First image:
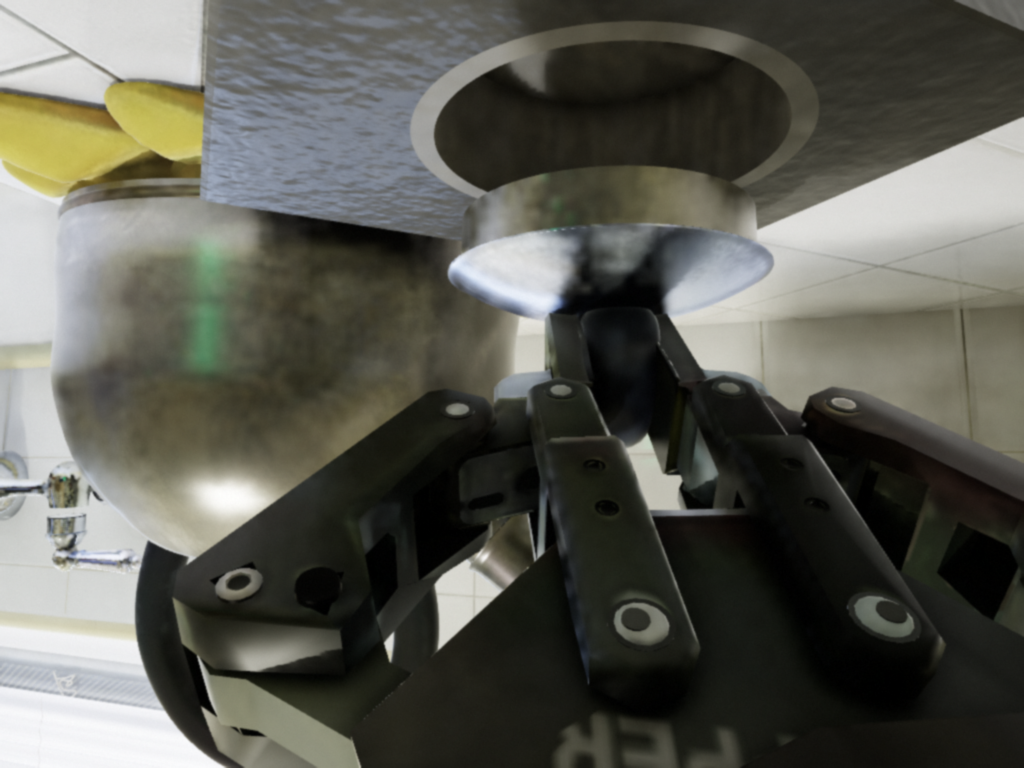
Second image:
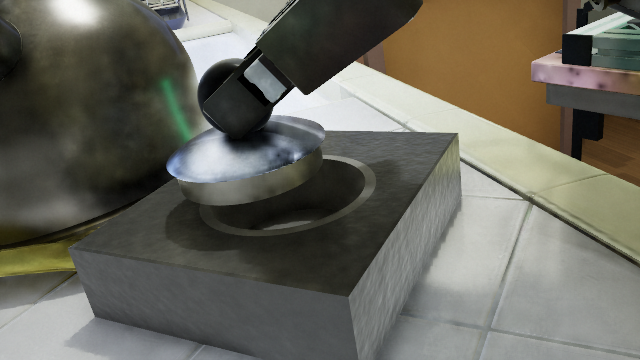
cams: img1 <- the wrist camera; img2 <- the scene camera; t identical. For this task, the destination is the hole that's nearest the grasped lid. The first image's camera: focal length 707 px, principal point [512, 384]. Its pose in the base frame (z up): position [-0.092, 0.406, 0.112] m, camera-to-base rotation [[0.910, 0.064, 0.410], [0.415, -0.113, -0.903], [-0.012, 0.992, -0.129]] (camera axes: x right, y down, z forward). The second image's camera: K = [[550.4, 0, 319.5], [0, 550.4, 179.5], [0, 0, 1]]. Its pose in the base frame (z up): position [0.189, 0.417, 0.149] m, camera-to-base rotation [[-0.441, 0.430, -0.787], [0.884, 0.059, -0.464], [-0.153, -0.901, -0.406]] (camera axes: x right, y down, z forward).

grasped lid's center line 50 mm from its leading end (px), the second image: [227, 67]
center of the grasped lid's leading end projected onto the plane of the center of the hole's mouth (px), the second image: [257, 194]
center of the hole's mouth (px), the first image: [606, 145]
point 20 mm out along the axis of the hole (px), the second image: [279, 151]
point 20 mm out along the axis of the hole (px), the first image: [607, 233]

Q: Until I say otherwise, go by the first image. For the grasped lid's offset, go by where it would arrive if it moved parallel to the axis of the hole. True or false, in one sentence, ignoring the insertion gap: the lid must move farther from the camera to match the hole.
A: False, it must not move farther from the camera.
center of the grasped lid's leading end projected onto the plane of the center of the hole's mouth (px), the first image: [604, 173]
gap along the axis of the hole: 12.9 mm
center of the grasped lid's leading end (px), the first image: [604, 225]
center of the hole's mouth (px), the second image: [287, 189]
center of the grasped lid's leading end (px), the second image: [252, 170]

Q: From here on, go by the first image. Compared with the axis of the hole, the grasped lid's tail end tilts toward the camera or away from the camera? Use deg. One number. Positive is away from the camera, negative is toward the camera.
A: 1
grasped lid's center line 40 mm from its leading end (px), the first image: [606, 392]

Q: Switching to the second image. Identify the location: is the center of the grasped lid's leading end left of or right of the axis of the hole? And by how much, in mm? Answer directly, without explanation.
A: left, 14.5 mm

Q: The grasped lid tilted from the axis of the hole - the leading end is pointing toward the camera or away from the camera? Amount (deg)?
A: 0°
